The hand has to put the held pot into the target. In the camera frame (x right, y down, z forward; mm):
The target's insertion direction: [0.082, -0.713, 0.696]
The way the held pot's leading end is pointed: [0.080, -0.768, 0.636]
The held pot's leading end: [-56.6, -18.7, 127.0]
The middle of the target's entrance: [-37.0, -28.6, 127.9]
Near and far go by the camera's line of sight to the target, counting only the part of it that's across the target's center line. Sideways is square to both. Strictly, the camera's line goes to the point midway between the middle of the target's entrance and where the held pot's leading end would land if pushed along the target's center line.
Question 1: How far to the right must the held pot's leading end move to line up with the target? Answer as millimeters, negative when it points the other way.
11.5
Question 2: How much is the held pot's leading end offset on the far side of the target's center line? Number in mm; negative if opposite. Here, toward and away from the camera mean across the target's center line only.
16.3
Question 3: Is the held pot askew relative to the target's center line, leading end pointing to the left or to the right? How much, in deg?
left, 3°
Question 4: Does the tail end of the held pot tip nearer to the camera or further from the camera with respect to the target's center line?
further
